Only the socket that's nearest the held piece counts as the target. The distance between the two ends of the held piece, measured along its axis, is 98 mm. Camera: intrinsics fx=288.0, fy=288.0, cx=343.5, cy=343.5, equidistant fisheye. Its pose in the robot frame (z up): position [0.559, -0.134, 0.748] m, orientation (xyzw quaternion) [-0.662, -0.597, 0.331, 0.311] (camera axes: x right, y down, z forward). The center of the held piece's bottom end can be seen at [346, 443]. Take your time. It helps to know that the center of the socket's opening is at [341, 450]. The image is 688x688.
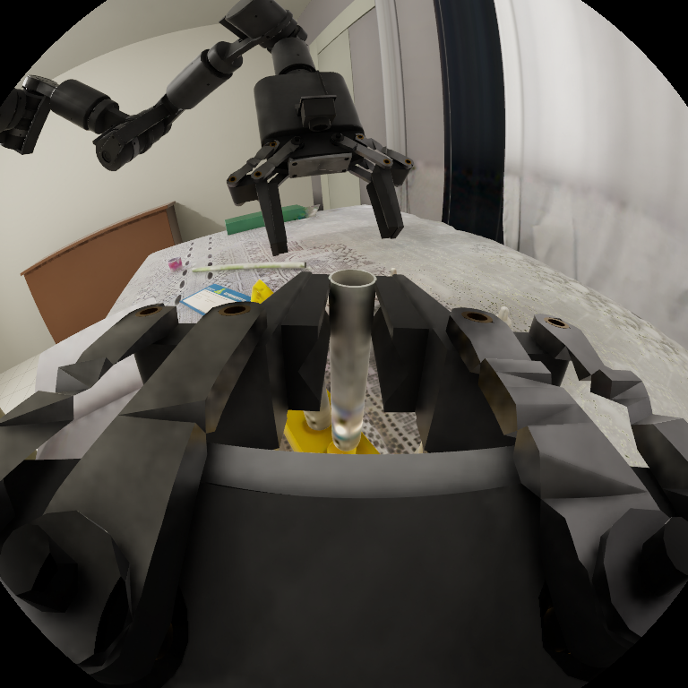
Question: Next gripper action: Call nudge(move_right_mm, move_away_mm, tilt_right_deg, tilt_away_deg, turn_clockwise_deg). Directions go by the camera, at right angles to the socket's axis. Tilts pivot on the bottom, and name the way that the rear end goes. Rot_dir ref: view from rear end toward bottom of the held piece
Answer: nudge(-3.0, -2.1, -5, 0, 0)
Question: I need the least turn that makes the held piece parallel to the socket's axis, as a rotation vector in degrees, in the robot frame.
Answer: [5, 0, 0]
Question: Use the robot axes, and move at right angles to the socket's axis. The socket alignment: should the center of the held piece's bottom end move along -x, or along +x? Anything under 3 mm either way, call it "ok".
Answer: ok
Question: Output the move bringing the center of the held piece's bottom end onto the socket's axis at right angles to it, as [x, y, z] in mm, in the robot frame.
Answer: [2.2, -2.9, 0.0]
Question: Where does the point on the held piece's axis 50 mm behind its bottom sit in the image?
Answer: [348, 379]
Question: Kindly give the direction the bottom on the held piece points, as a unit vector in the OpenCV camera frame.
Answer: [-0.02, 0.81, 0.59]
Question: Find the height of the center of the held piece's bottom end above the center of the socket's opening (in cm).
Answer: 0.37 cm
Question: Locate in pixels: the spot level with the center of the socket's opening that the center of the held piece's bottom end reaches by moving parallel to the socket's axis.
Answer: [346, 446]
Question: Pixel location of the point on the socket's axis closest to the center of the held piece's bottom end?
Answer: [341, 446]
